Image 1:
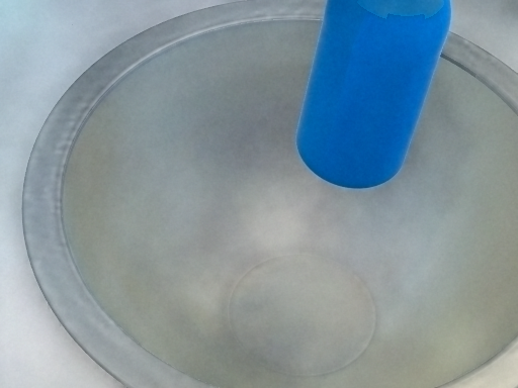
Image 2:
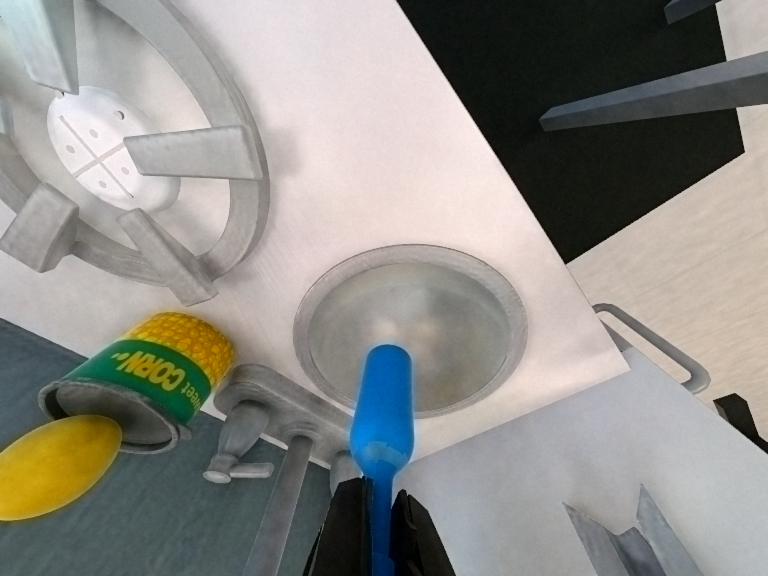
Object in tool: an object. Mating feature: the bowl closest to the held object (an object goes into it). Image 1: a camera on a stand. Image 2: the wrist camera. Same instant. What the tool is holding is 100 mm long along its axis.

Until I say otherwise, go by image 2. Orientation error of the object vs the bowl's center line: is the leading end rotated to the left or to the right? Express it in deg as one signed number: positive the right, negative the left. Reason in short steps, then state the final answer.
Leading end at (389, 360)
50 mm back along its center line: (382, 431)
If it were straight, that would be at (388, 436)
The difference has a component of 5.3 px to the left
At about 1.98 px/mm, that's 5.3 / 1.98 = 2.7 mm
Its tail end leans asin(2.7 / 50) = 3° that way, so its leading end points to the right
=> 3
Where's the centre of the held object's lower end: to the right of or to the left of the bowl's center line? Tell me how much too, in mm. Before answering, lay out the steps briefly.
Leading end at (389, 360), bowl at (407, 354)
Gap along the axis ≈ 6.7 mm
Pushed straight in, it lands at (389, 353)
Its miss has a component of 18.5 px to the left
Scale that way ≈ 1.4 px/mm
Offset = 18.5 / 1.4 = 13.2 mm
=> left, 13.2 mm
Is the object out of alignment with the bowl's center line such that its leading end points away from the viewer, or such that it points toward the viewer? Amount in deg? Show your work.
Leading end at (389, 360)
50 mm back along its center line: (382, 431)
If it were straight, that would be at (388, 436)
The difference has a component of 4.0 px toward the viewer
At about 1.1 px/mm, that's 4.0 / 1.1 = 3.6 mm
Its tail end leans asin(3.6 / 50) = 4° that way, so its leading end points away from the viewer
=> away, 4°
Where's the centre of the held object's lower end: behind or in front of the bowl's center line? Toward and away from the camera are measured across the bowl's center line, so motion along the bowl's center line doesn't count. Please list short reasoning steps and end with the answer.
Image 2: leading end at (389, 360), bowl at (407, 354)
Image 1: leading end at (349, 150), bowl at (313, 188)
Let g be the gap along the axis, d the offset away from image 2's camera, and s the offset to the right in image 2
s ≈ -13.2 mm
In image 2 it looks 3.5 mm out along the axis: 0.72 g + 0.69 d + 0.04 s = 3.5
In image 1 it looks 8.7 mm across the axis (right is positive): -0.81 d - 0.59 s = 8.7
Solving: g = 6.7 mm, d = -1.1 mm
=> in front
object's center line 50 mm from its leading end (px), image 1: (385, 22)
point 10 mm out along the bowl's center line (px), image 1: (316, 164)
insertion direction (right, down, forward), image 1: [-0.04, 0.64, 0.77]
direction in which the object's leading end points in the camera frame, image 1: [-0.13, 0.63, 0.77]
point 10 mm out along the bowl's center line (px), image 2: (408, 365)
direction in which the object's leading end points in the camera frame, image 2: [0.08, -0.44, 0.89]
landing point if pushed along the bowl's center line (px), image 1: (346, 165)
